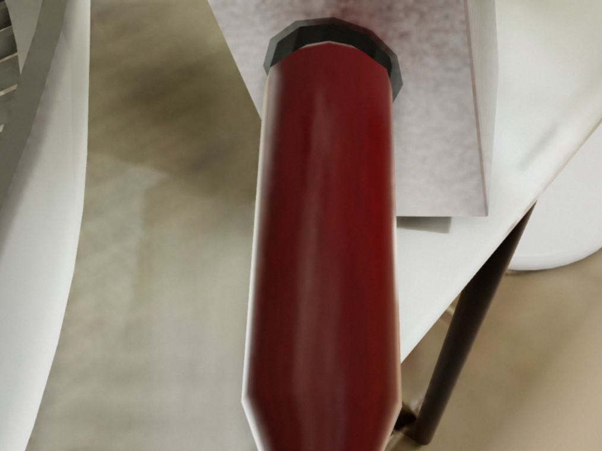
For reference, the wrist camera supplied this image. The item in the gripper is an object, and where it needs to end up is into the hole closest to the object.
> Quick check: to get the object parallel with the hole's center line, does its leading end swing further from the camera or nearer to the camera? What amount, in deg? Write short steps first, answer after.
If it were straight, the object would be seen about 44° from end-on
It's seen about 51° from end-on
Its back end leans 51 - 44 = 7° further from the camera, so its leading end points nearer to the camera
Final answer: further, 7°
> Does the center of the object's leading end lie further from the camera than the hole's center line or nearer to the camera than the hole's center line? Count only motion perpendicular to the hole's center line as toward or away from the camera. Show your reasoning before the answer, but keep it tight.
Leading end at [328, 69], hole at [332, 74]
Gap along the axis ≈ 1.6 mm
Pushed straight in, it lands at [330, 63]
Its miss has a component of 10.8 px nearer to the camera
Scale that way ≈ 4.37 px/mm
Offset = 10.8 / 4.37 = 2.5 mm
Final answer: nearer
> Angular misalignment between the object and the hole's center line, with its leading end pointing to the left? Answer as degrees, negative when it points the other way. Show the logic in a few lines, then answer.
Leading end at [328, 69]
50 mm back along its center line: [322, 366]
If it were straight, that would be at [254, 342]
The difference has a component of 73.0 px to the right
At about 7.67 px/mm, that's 73.0 / 7.67 = 9.5 mm
Its back end leans asin(9.5 / 50) = 11° that way, so its leading end points to the left
Final answer: 11
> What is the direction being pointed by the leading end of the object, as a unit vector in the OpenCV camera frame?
[0.04, -0.90, 0.44]
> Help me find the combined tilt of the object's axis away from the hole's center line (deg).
12°
